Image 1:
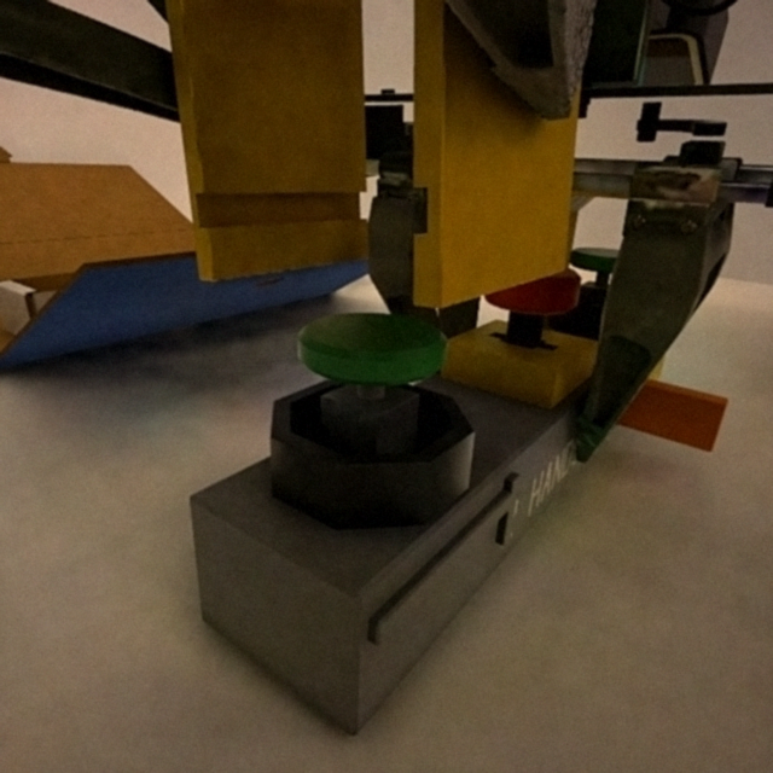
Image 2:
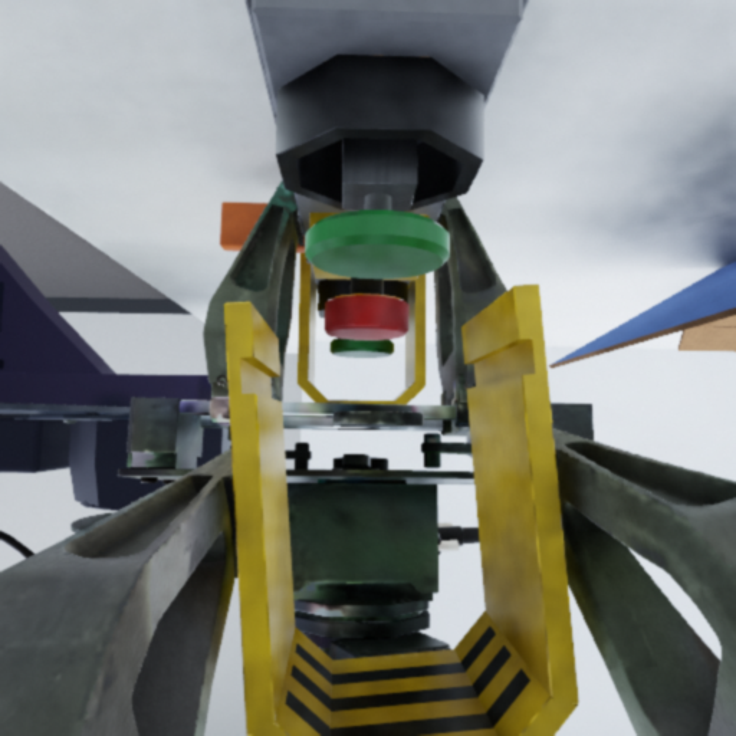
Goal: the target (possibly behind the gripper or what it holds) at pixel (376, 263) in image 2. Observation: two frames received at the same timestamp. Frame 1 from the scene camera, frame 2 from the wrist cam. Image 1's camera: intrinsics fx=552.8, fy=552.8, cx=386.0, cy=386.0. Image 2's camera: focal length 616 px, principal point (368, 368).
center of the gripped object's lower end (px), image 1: (384, 275)
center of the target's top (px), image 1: (373, 330)
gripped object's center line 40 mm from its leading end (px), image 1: (381, 59)
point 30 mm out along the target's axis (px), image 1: (379, 180)
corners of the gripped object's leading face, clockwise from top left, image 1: (198, 279), (355, 257), (565, 271), (440, 309)
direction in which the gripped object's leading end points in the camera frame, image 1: [0.02, 0.95, 0.32]
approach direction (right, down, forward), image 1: [-0.05, 0.92, 0.38]
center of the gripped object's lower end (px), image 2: (375, 316)
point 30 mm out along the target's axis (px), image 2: (375, 398)
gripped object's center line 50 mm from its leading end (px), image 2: (392, 541)
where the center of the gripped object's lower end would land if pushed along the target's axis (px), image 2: (376, 267)
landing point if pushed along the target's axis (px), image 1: (382, 327)
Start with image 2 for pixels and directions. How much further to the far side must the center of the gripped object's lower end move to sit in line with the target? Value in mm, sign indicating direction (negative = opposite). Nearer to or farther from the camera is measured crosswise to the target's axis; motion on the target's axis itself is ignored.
-3
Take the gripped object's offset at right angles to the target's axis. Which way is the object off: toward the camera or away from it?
Away from the camera, 3 mm.
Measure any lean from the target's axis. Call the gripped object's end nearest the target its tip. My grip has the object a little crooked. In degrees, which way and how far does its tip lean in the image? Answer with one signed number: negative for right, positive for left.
5°
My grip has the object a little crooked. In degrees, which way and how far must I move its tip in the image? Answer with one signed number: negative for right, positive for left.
-5°
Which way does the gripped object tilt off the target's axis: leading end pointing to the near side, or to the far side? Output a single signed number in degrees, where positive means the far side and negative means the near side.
-1
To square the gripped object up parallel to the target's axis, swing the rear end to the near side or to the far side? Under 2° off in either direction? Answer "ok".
ok
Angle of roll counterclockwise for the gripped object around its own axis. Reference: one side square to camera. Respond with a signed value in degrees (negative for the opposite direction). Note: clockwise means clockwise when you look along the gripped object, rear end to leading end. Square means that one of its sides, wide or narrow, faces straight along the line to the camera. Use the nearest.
-4
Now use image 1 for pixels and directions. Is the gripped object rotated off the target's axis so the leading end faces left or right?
right
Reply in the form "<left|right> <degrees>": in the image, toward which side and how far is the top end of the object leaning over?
left 4
